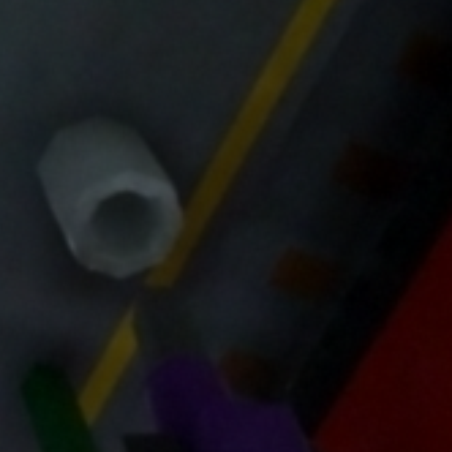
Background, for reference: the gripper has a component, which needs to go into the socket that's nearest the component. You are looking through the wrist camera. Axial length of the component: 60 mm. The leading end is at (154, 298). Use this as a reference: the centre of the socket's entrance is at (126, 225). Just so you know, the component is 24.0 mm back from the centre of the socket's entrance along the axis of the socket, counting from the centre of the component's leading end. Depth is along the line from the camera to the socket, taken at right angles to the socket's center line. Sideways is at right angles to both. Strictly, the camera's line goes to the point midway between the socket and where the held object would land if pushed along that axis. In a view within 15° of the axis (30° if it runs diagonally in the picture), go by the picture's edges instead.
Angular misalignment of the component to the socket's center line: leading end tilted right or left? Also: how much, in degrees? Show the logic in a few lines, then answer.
Leading end at (154, 298)
30 mm back along its center line: (192, 411)
If it were straight, that would be at (215, 408)
The difference has a component of 21.8 px left
At about 6.56 px/mm, that's 21.8 / 6.56 = 3.3 mm
Its tail end leans asin(3.3 / 30) = 6° that way, so its leading end points right
So: Right, 6 degrees

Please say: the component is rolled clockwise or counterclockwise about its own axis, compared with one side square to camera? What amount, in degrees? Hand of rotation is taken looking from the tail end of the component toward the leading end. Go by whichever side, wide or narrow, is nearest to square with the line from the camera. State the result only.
Clockwise, 24 degrees

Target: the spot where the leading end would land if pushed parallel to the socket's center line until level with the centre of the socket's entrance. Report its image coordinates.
(114, 228)

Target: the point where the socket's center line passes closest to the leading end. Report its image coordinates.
(166, 294)

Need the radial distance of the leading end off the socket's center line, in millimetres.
2.2 mm
